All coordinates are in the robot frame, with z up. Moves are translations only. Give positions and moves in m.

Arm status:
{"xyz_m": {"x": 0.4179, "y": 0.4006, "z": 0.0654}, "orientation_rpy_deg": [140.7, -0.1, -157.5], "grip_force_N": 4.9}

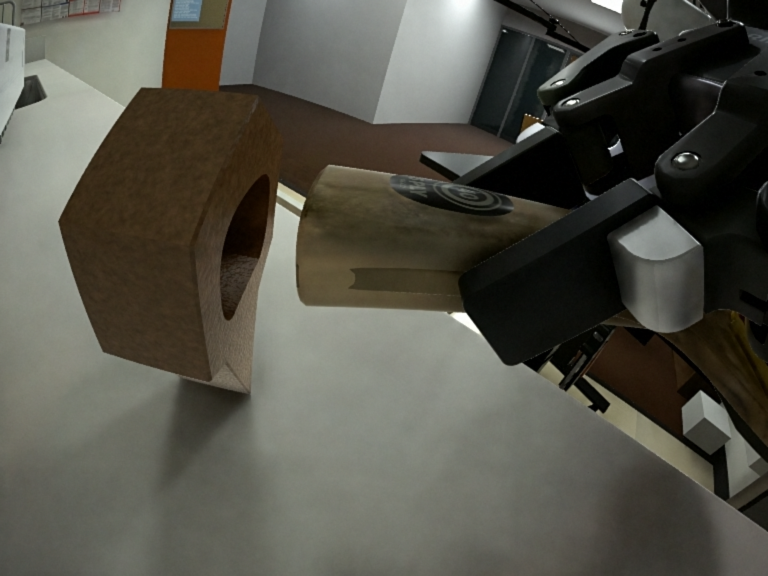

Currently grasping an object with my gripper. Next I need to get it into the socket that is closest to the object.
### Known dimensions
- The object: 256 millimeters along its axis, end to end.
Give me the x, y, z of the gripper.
{"x": 0.4179, "y": 0.4006, "z": 0.0654}
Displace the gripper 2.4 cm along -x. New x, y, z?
{"x": 0.3939, "y": 0.4006, "z": 0.0654}
